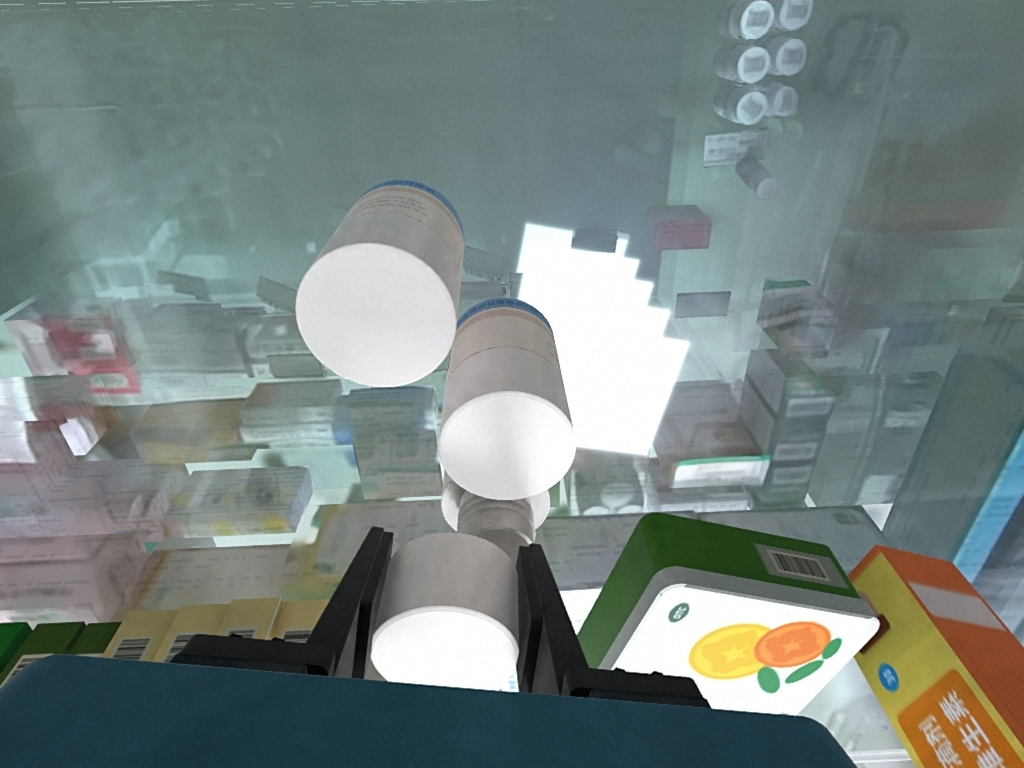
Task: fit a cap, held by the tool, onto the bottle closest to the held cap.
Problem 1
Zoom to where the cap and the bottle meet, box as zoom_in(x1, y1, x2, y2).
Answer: zoom_in(290, 420, 570, 700)
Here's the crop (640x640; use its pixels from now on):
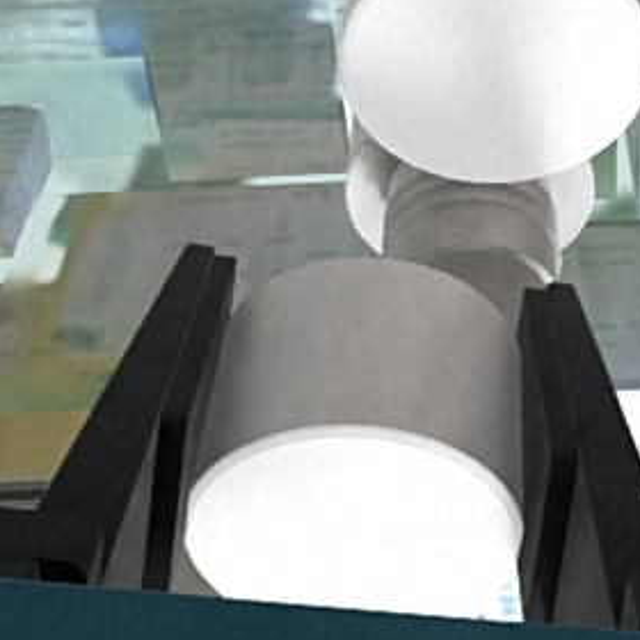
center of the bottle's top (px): (471, 306)
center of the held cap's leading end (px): (371, 363)
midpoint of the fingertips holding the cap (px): (372, 344)
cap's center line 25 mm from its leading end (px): (354, 532)
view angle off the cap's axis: 49.7 degrees
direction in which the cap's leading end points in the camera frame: [-0.01, -0.52, 0.85]
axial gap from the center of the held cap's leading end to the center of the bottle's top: 16.0 mm
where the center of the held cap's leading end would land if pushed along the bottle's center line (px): (376, 274)
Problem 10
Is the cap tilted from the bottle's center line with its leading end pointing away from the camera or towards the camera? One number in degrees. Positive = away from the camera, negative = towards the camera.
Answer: 0.6
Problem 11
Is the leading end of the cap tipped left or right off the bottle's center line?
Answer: right
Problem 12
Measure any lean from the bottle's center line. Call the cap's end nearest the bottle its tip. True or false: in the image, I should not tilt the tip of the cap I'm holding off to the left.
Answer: False
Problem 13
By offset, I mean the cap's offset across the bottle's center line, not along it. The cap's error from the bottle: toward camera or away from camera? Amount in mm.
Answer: Toward camera, 6.6 mm.
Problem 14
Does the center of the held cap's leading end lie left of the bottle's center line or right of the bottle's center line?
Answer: left
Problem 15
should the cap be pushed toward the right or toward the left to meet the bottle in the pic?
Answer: toward the right
